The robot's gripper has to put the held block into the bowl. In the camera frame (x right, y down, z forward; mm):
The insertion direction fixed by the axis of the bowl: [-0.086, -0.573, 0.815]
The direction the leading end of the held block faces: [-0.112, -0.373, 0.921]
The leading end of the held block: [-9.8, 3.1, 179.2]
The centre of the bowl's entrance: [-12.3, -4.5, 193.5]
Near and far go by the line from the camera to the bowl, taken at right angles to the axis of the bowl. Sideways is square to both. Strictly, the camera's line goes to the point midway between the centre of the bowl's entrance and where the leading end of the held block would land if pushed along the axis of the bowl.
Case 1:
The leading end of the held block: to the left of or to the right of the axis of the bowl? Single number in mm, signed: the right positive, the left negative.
1.1

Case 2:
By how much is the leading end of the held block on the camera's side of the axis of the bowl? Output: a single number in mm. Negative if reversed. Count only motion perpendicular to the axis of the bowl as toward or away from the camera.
1.9

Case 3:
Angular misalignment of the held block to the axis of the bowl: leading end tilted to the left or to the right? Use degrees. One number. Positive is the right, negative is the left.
-2

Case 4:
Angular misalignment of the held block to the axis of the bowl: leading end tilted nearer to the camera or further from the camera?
Further
